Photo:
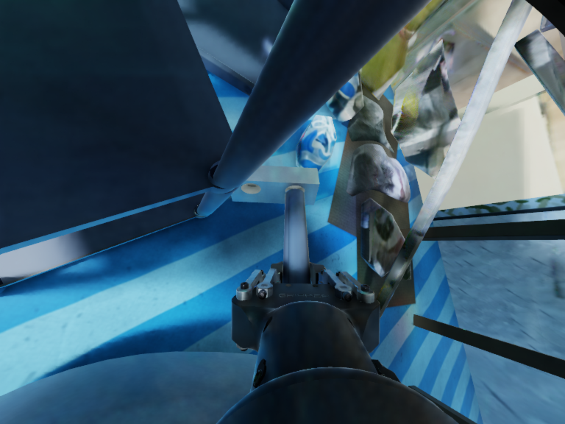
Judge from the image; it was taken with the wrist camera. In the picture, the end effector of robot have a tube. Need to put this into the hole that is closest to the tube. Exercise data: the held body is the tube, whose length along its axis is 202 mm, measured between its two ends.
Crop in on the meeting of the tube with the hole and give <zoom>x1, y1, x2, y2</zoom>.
<zoom>250, 150, 350, 250</zoom>
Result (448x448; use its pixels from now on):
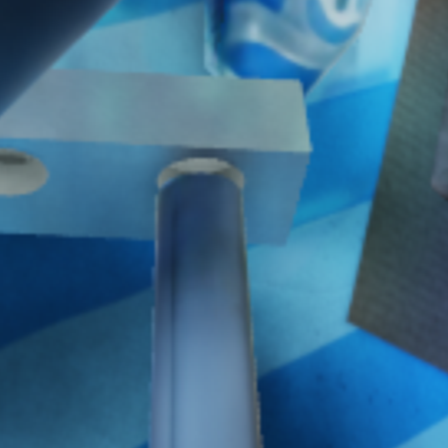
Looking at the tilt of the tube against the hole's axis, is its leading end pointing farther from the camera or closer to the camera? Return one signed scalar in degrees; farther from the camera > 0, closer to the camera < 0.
+5
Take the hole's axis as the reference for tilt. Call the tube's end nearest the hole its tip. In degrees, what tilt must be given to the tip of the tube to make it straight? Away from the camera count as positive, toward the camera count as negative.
-5°
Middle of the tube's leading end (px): (199, 196)
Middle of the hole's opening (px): (200, 182)
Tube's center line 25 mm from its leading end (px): (200, 240)
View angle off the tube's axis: 40 degrees
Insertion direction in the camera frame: [0.03, -0.77, 0.63]
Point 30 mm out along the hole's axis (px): (202, 238)
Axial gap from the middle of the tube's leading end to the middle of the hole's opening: 8.2 mm
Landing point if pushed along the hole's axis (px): (199, 181)
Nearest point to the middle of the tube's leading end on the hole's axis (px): (201, 197)
